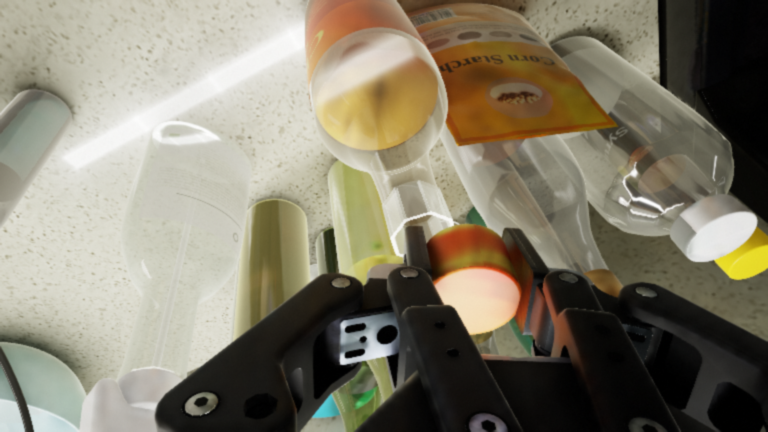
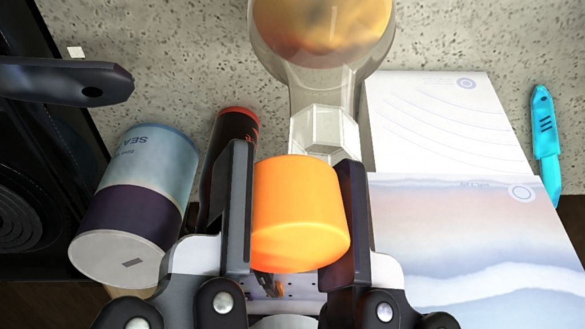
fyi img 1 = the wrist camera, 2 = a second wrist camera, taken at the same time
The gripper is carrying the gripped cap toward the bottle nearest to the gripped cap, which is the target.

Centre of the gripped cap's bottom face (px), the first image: (463, 256)
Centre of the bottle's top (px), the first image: (423, 237)
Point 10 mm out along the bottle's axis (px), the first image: (430, 256)
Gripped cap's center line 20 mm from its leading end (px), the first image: (471, 297)
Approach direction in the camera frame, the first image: [-0.17, -0.65, 0.74]
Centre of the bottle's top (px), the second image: (322, 169)
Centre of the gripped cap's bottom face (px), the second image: (287, 183)
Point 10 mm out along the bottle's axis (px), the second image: (322, 191)
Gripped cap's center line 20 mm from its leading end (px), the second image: (293, 243)
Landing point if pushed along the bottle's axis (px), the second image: (288, 157)
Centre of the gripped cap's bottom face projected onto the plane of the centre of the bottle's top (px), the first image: (454, 235)
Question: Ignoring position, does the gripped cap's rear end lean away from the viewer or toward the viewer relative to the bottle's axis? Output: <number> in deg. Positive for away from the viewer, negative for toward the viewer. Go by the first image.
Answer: -10
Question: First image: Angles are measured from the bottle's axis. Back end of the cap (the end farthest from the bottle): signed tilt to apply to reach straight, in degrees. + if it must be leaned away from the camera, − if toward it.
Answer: 10°
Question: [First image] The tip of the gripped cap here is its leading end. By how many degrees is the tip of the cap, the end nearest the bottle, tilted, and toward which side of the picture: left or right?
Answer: 8° to the right
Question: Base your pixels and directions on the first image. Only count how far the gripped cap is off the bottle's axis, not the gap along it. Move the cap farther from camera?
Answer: No
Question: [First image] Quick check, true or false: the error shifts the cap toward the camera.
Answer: False
